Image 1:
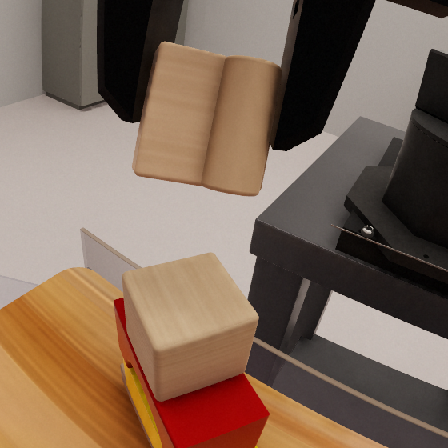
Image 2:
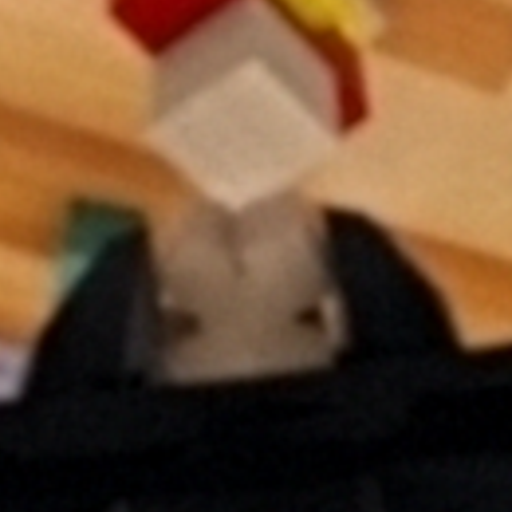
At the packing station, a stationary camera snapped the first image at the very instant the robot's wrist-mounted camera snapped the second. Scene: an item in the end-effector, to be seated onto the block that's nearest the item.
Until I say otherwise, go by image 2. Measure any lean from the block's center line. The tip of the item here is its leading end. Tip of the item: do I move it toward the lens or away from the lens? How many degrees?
Toward the lens, 26°
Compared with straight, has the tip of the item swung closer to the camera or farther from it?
farther
